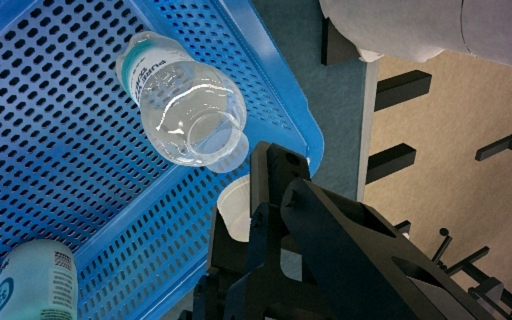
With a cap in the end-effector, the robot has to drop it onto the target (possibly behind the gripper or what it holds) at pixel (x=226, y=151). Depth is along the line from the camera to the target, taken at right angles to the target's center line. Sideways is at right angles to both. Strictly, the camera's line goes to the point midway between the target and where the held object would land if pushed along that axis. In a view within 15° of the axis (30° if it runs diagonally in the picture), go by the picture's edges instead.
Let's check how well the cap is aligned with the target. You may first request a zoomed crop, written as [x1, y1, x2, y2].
[150, 130, 330, 310]
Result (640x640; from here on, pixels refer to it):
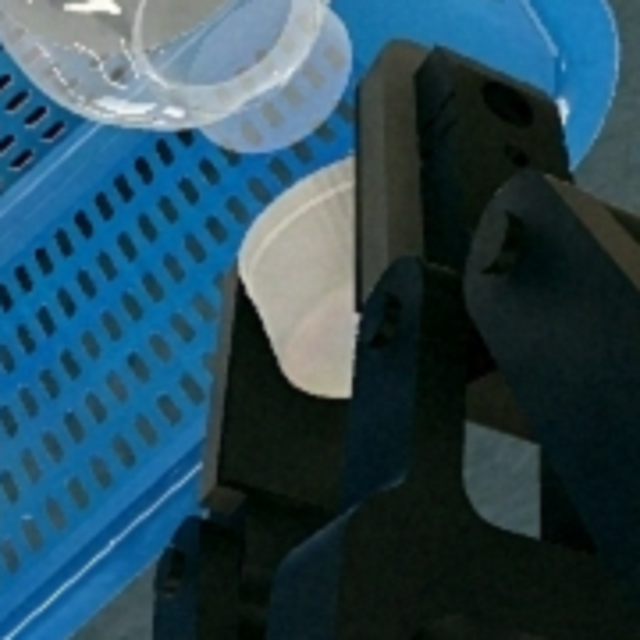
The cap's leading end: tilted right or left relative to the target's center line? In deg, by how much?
right, 14°
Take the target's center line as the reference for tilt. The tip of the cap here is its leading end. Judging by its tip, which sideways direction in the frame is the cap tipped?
Right
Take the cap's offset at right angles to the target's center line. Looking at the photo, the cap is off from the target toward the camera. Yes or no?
No
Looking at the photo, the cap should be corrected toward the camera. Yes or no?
Yes
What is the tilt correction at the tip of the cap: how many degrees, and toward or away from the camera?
13° away from the camera
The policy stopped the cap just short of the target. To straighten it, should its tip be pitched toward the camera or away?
Its tip should be pitched away from the camera.
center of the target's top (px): (271, 76)
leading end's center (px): (360, 227)
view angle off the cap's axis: 59°
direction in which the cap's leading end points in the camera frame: [-0.35, -0.73, 0.58]
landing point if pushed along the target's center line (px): (254, 100)
